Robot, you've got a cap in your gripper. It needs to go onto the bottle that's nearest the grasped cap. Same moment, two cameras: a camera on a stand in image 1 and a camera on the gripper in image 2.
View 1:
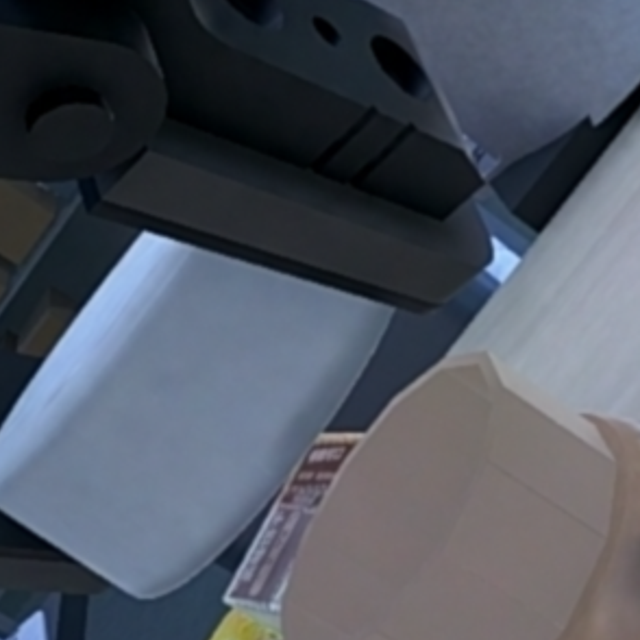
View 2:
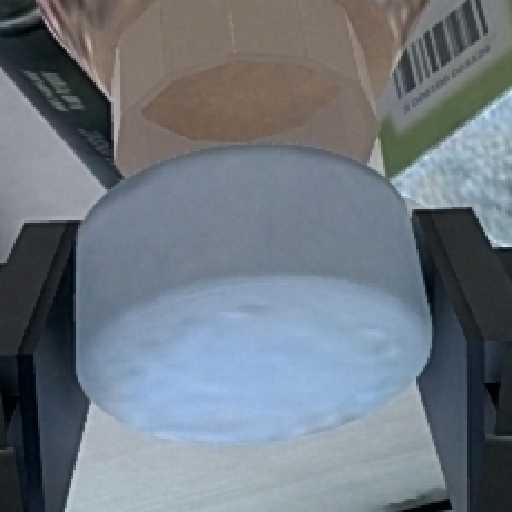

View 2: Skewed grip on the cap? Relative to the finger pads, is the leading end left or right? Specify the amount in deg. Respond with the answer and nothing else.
4° left
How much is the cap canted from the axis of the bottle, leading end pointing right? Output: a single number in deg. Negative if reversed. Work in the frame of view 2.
0
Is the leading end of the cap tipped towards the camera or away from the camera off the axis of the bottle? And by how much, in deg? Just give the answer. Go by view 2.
6° towards
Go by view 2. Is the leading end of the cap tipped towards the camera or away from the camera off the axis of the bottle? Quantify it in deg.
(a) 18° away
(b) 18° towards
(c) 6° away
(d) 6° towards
d
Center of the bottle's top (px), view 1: (384, 502)
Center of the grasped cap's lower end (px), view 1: (273, 413)
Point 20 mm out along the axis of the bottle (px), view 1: (203, 388)
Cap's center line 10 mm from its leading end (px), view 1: (180, 345)
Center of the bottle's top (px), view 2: (247, 146)
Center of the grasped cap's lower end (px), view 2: (242, 237)
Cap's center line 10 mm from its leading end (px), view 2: (250, 315)
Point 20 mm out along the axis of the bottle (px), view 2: (263, 280)
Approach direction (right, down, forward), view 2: [-0.07, -0.66, 0.75]
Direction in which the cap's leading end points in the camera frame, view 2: [-0.07, -0.73, 0.68]
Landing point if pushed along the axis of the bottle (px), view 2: (232, 147)
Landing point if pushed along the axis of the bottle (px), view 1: (396, 491)
